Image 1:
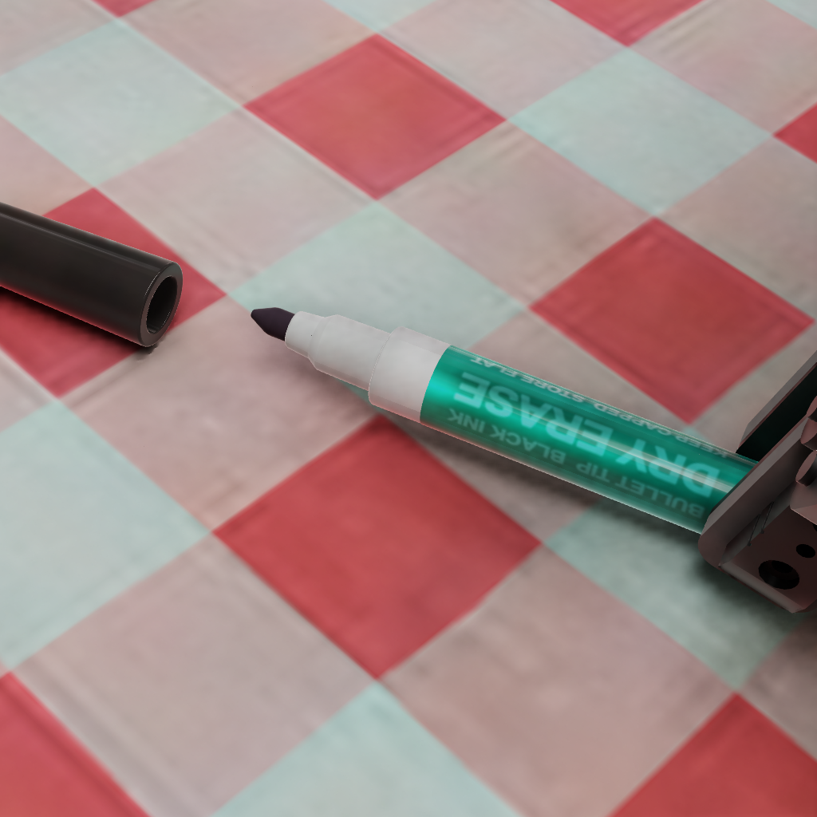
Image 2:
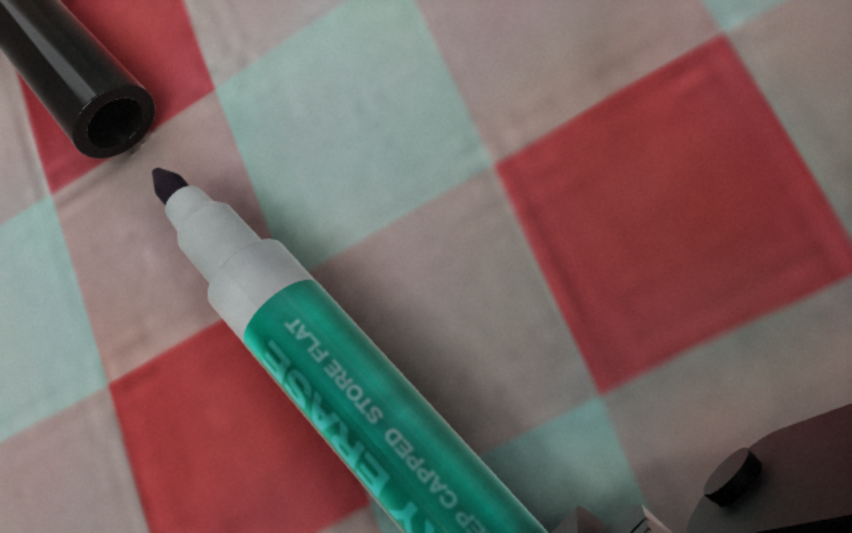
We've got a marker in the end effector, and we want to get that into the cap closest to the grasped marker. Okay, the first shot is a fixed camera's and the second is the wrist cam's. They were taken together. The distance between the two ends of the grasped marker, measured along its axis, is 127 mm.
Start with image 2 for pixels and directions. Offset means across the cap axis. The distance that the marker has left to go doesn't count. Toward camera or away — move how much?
5 mm away from the camera.
